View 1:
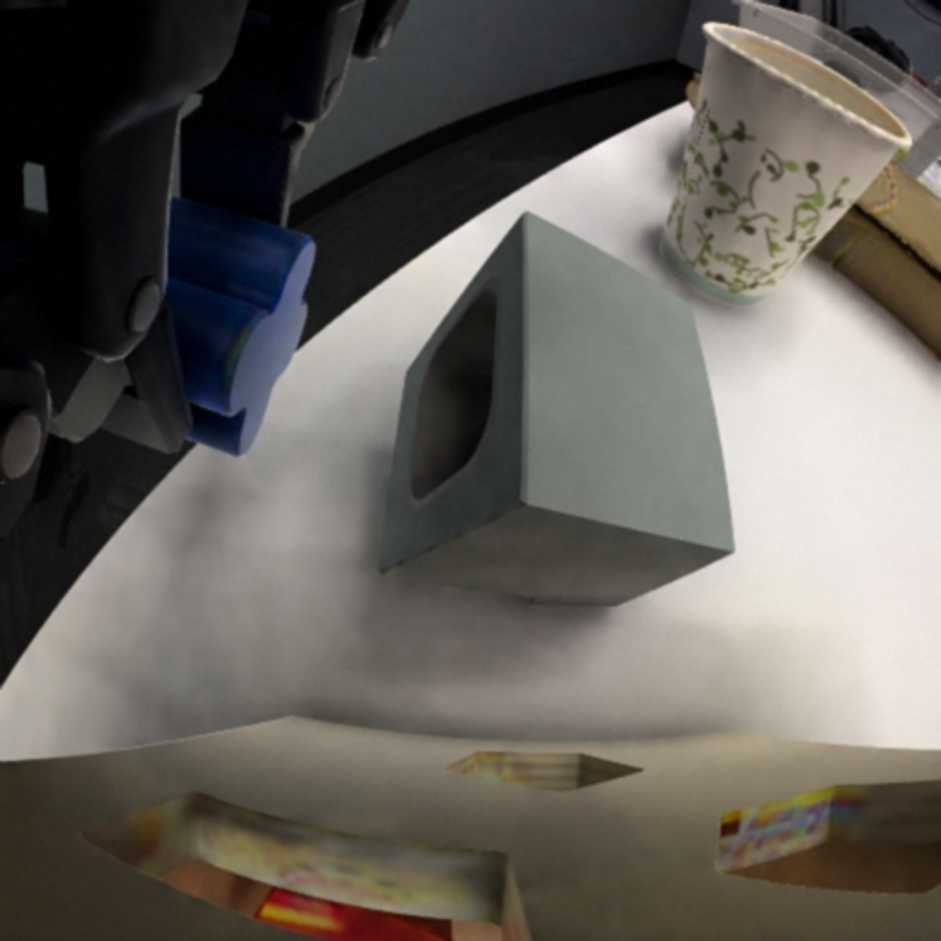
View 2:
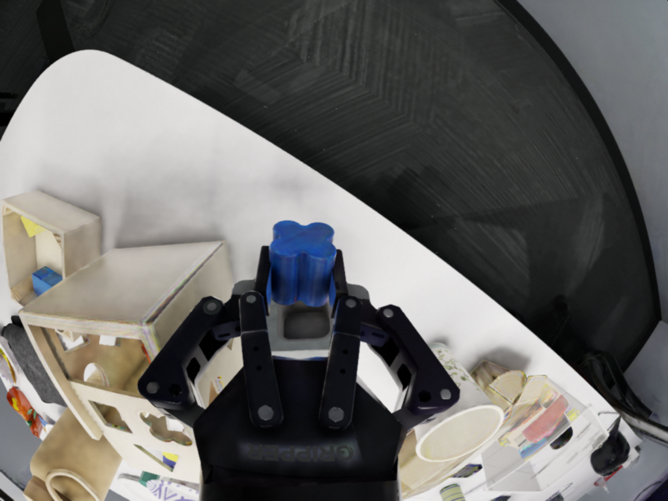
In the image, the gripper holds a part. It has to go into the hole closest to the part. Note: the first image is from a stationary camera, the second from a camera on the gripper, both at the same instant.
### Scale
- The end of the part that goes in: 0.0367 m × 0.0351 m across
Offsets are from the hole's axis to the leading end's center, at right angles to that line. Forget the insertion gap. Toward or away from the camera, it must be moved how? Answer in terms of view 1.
Toward the camera

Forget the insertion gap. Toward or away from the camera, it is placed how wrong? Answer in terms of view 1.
Too far away from the camera

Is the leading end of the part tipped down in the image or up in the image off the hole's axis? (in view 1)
down

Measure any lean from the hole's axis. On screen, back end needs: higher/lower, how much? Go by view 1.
Lower, 3.3°

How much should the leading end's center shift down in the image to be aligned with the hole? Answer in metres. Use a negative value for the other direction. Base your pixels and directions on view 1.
-0.0012

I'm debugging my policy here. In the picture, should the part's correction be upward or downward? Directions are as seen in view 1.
Upward

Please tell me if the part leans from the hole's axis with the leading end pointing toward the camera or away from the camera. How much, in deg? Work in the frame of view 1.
toward, 9.3 degrees

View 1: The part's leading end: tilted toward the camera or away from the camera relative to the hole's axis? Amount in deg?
toward, 9.3 degrees
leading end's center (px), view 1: [274, 350]
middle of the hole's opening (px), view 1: [449, 395]
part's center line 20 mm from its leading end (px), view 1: [182, 319]
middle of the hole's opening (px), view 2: [304, 317]
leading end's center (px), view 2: [299, 286]
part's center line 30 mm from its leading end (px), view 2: [302, 250]
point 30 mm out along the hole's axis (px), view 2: [300, 293]
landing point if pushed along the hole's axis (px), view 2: [304, 315]
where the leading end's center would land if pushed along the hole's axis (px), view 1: [445, 400]

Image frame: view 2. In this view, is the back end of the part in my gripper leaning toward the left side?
No

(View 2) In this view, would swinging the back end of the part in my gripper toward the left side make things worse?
No

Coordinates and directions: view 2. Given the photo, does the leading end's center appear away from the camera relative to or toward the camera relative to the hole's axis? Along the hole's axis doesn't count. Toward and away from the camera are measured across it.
away

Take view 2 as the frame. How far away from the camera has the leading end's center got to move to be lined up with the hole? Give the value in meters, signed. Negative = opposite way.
-0.0021
